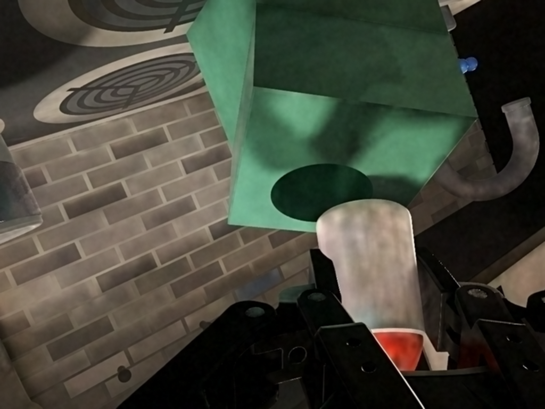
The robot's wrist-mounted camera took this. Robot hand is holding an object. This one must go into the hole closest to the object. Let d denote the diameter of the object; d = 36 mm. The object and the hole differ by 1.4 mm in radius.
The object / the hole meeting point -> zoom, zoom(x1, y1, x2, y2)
zoom(235, 99, 545, 409)
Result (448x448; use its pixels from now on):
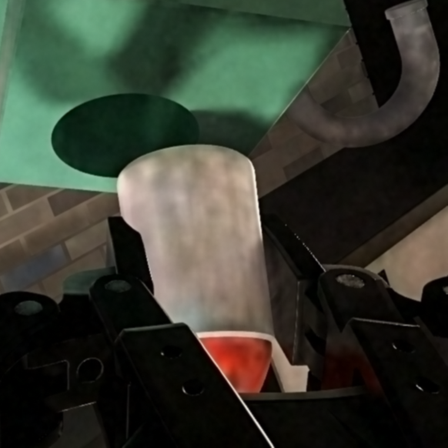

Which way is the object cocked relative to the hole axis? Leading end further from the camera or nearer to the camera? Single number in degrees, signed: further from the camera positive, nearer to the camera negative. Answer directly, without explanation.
-7

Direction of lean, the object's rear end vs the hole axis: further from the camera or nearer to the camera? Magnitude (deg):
7° further

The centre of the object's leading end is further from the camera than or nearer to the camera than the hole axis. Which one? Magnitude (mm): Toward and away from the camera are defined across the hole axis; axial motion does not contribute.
9.4 mm further

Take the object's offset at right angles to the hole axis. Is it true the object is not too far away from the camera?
No
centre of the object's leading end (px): [183, 171]
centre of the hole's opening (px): [124, 139]
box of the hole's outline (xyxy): [51, 93, 199, 177]
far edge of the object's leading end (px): [183, 196]
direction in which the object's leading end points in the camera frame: [-0.03, -0.89, 0.45]
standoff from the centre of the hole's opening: 5.9 mm
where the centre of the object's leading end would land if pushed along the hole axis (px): [181, 153]
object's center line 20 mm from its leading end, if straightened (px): [192, 239]
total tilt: 7°
